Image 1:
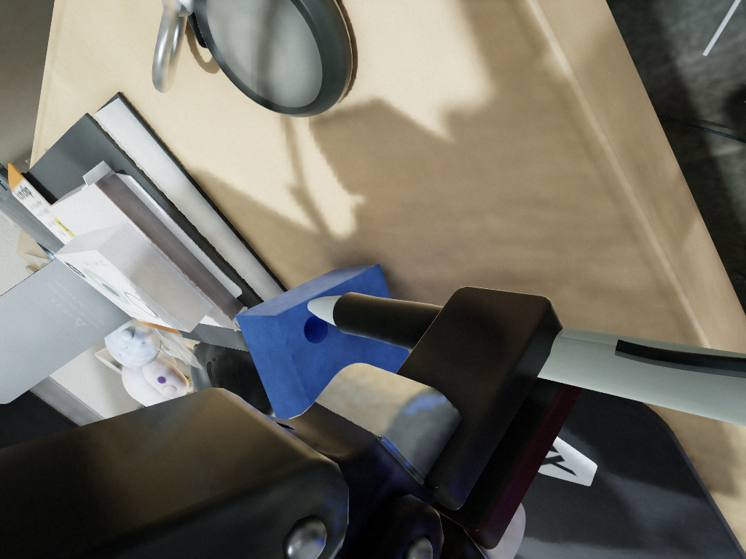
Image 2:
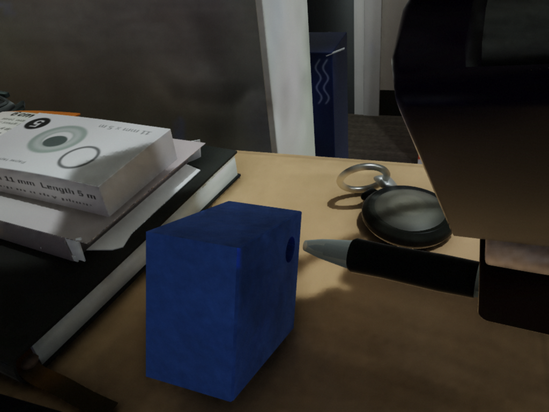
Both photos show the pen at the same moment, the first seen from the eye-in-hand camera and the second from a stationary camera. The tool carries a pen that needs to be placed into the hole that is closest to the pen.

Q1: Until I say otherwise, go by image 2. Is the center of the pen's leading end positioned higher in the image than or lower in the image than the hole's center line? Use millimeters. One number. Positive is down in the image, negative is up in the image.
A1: -2.2

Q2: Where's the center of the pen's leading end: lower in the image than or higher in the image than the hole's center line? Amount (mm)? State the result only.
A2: higher, 2.2 mm

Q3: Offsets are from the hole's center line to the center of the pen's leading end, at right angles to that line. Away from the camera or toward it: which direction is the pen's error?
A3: Away from the camera.

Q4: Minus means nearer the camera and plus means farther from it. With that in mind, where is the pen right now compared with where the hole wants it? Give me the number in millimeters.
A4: +7.5 mm

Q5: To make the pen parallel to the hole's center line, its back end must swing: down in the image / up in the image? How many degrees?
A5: up, 2 degrees

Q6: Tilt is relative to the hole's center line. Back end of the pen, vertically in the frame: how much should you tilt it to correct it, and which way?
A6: 2°, up

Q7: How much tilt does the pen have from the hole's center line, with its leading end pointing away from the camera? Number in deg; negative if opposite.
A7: +7

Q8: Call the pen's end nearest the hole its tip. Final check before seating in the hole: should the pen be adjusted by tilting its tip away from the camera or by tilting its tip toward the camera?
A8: It should be adjusted by tilting its tip 7° toward the camera.
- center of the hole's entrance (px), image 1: x=316, y=329
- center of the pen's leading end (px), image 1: x=312, y=305
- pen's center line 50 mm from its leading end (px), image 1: x=440, y=330
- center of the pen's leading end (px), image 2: x=304, y=245
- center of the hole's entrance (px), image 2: x=290, y=249
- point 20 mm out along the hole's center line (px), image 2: x=349, y=259
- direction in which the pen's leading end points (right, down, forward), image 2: [-0.87, -0.14, 0.47]
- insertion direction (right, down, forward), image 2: [-0.93, -0.13, 0.35]
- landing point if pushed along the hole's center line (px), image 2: x=298, y=244
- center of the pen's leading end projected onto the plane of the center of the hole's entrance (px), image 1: x=308, y=305
